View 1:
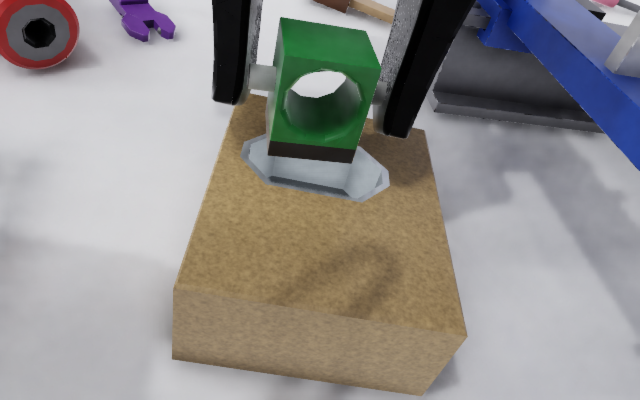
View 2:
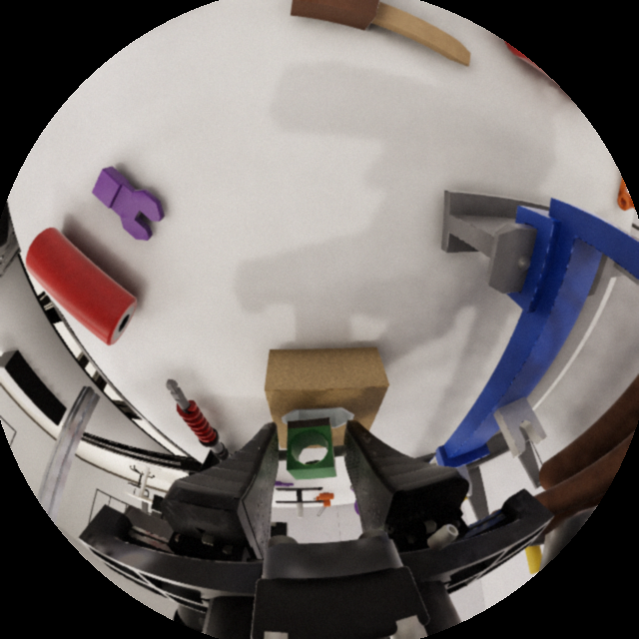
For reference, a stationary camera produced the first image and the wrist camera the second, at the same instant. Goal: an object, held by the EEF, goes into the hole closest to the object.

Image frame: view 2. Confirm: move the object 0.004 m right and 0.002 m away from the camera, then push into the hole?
Yes. It's already straight, so go ahead.

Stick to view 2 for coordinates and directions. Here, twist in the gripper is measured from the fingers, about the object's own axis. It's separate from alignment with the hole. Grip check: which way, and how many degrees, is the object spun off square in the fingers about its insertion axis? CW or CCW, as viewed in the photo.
CCW 9°
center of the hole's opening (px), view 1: (316, 163)
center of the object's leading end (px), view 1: (306, 137)
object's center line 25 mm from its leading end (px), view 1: (326, 51)
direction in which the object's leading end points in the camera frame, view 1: [-0.21, 0.73, 0.65]
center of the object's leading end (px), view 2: (311, 427)
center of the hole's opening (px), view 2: (318, 419)
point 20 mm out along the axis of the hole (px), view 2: (320, 451)
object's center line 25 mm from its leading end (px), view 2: (313, 469)
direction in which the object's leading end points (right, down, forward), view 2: [-0.06, -0.59, 0.80]
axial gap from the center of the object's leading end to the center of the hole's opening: 0.006 m
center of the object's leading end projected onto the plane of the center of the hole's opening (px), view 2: (310, 417)
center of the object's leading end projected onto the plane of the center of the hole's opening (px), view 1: (302, 155)
